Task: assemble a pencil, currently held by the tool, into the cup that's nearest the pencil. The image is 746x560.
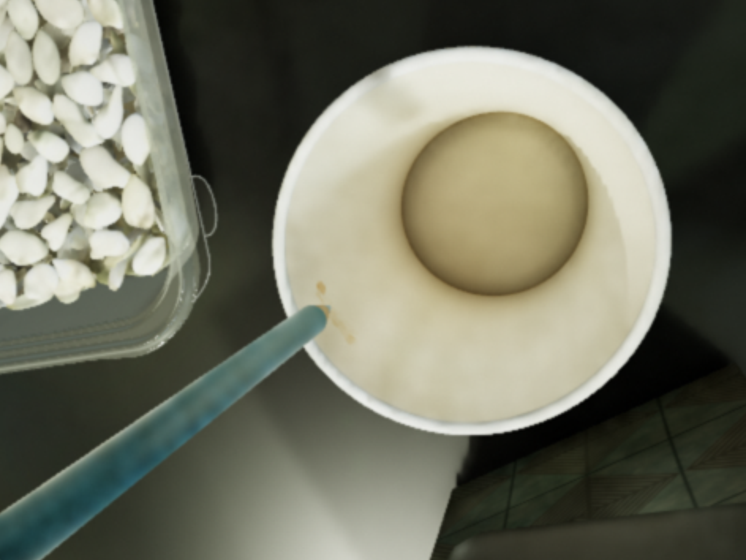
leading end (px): (328, 307)
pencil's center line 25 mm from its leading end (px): (297, 330)
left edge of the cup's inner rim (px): (282, 242)
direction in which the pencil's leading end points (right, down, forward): [0.34, -0.21, 0.92]
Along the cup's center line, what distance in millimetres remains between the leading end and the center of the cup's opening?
Can't tell exactly from nearly end-on: probably 0 to 14 mm. A look from the side would help.
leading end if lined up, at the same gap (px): (457, 250)
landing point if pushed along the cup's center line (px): (329, 306)
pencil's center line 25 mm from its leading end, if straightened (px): (300, 330)
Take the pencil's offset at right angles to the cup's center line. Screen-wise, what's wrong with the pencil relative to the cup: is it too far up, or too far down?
It's too far down on the screen.
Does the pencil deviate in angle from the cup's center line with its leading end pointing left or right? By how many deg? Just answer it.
right, 1°
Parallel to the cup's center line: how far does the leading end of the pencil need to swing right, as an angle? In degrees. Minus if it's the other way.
-1
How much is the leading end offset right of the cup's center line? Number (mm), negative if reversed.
-30
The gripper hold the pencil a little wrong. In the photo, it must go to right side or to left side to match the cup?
Right side
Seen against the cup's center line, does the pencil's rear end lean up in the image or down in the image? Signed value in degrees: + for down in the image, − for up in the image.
0
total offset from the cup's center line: 33 mm
